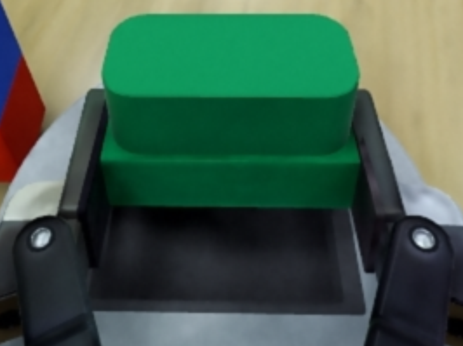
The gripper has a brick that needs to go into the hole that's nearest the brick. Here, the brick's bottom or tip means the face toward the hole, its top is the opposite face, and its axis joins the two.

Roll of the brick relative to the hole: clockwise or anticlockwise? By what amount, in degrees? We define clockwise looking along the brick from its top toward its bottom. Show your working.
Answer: Across its bottom, its midline runs from (117, 153) to (342, 155)
Matched to the hole, that would run from (117, 153) to (342, 154)
So it's rolled about 0°
Answer: 0 degrees
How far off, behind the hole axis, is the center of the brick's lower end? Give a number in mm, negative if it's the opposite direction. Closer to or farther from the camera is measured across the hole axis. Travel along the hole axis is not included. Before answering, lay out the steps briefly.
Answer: Bottom at (229, 154), hole at (215, 230)
Gap along the axis ≈ 15.6 mm
Pushed straight in, it lands at (229, 179)
Its miss has a component of 50.4 px away from the viewer
Scale that way ≈ 3.55 px/mm
Offset = 50.4 / 3.55 = 14.2 mm
Answer: 14.2
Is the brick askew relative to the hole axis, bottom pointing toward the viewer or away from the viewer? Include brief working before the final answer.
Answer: If it were straight, the brick would be seen about 27° from end-on
It's seen about 36° from end-on
Its top leans 36 - 27 = 9° away from the viewer, so its bottom points toward the viewer
Answer: Toward
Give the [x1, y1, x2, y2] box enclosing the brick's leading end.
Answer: [107, 109, 354, 208]
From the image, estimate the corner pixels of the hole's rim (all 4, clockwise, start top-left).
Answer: (108, 170), (325, 171), (344, 303), (87, 299)
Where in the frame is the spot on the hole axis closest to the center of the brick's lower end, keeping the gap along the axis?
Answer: (214, 206)
